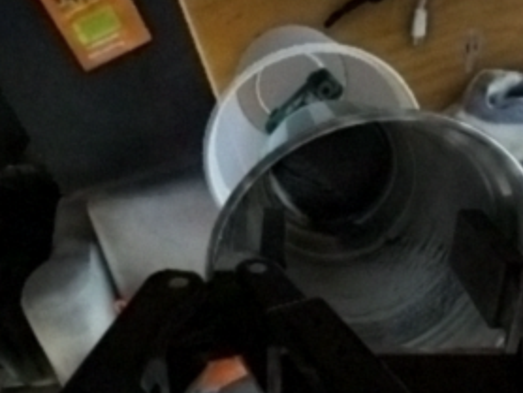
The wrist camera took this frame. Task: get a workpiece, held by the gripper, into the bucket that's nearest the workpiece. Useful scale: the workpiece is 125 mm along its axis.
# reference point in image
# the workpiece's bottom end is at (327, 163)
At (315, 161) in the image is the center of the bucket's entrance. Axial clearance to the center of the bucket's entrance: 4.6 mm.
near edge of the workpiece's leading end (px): (307, 103)
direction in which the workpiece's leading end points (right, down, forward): [-0.01, -0.42, 0.91]
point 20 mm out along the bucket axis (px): (320, 178)
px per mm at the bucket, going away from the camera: 1.7
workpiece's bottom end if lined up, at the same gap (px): (316, 165)
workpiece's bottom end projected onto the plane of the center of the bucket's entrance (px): (326, 159)

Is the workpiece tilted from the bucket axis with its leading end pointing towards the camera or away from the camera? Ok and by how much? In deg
9° away
